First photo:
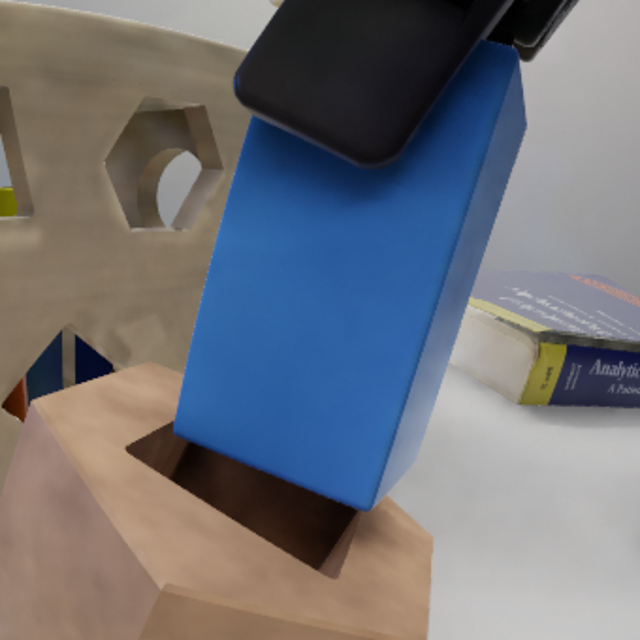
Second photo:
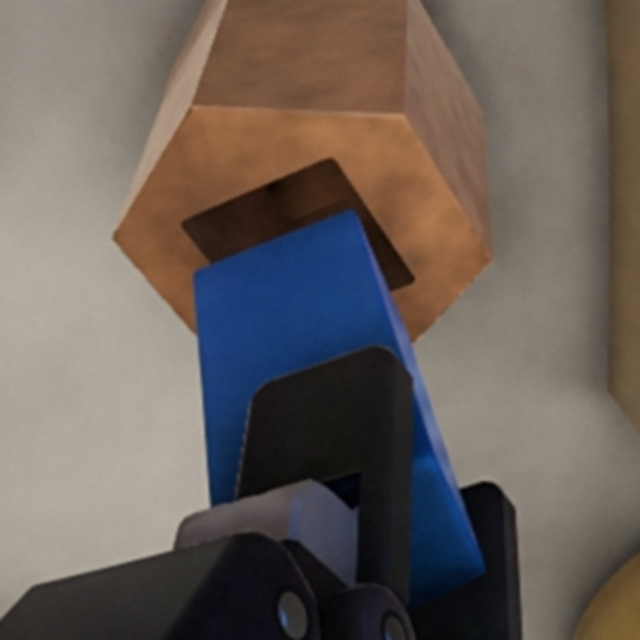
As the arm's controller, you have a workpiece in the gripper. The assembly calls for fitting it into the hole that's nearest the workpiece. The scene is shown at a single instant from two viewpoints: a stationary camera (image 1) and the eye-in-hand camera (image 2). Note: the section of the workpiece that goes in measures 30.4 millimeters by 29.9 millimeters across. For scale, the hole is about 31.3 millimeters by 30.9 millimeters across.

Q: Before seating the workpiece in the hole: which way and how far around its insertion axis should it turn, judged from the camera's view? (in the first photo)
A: counterclockwise 10°
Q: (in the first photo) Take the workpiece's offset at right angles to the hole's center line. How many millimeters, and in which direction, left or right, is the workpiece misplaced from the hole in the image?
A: 3.6 mm, right
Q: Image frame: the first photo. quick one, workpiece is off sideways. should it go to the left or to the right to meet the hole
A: to the left
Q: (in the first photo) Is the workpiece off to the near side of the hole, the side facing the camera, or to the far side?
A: far
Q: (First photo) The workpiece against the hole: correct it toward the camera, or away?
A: toward the camera
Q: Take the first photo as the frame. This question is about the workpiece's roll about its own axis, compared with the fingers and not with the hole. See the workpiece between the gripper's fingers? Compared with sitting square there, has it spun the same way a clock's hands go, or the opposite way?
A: It has spun the same way as a clock's hands, by 10°.
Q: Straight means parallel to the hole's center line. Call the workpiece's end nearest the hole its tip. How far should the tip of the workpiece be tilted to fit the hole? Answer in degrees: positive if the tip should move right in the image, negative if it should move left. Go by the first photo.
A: -14°
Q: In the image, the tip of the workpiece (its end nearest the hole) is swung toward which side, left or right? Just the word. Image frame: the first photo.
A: right
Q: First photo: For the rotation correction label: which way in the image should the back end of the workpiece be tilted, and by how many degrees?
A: Right, 14°
